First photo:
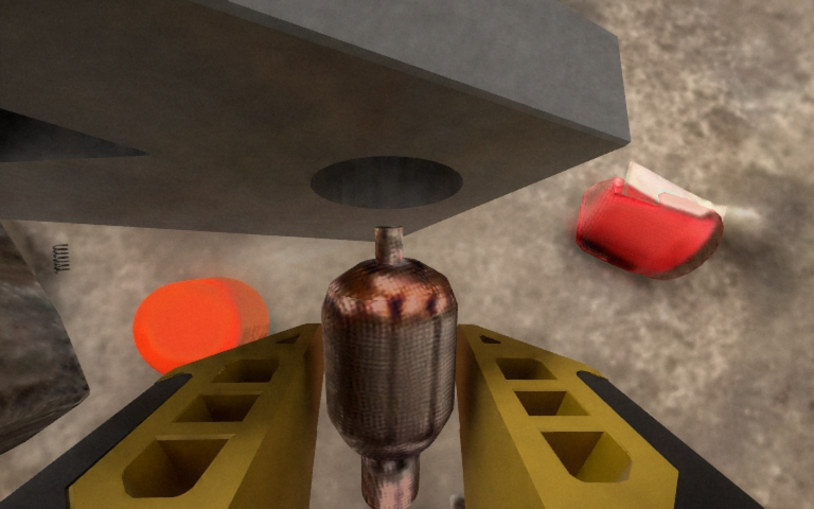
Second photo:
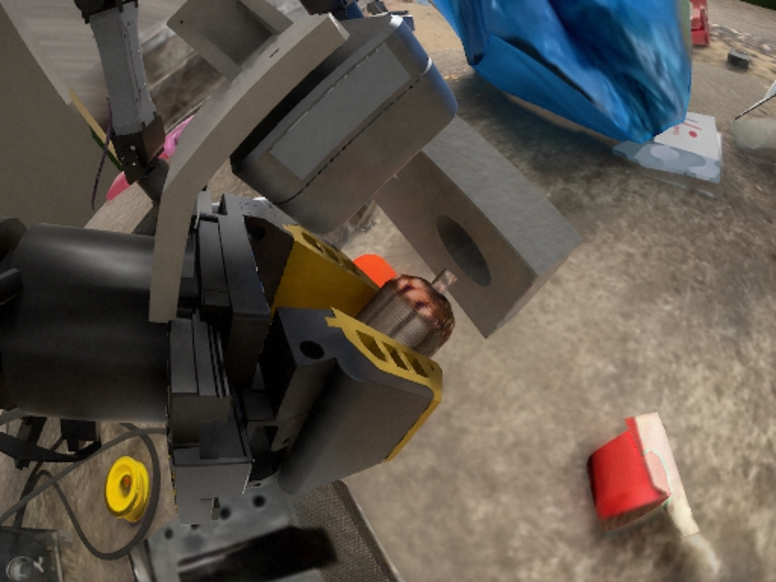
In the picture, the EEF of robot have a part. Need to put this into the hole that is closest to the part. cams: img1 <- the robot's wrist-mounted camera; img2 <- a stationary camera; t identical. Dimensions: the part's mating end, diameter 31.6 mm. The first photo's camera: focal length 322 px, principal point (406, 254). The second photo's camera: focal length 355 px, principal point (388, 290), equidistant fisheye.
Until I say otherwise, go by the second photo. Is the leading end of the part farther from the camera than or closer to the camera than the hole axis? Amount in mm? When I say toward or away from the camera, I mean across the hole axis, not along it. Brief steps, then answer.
The second photo: leading end at (451, 272), hole at (462, 251)
The first photo: leading end at (388, 226), hole at (387, 188)
Let g be the gap along the axis, d the offset away from the second photo's camera, and s the offset downward in the second photo
s ≈ 4.4 mm
In the second photo it looks 8.4 mm out along the axis: 0.95 g + 0.31 d - 0.01 s = 8.4
In the first photo it looks 0.1 mm across the axis (right is positive): -0.64 d + 0.77 s = 0.1
Solving: g = 7.2 mm, d = 5.1 mm
Answer: Farther, 5.1 mm

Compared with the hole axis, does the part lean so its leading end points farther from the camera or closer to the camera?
Closer

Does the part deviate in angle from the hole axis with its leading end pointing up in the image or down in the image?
Up
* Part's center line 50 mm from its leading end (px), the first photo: (389, 405)
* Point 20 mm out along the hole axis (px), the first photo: (389, 276)
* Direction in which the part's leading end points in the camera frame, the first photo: [0.01, -0.98, -0.21]
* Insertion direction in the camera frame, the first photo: [-0.03, -0.99, 0.14]
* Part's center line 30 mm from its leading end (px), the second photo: (401, 326)
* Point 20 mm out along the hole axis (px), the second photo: (421, 280)
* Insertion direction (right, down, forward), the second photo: [0.82, -0.57, 0.08]
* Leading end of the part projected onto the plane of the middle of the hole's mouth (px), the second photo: (465, 262)
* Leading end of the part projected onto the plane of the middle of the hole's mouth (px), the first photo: (388, 197)

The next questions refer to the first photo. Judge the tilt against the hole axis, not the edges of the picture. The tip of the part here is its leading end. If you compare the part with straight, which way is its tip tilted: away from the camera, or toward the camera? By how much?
Toward the camera, 20 degrees

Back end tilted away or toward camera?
away
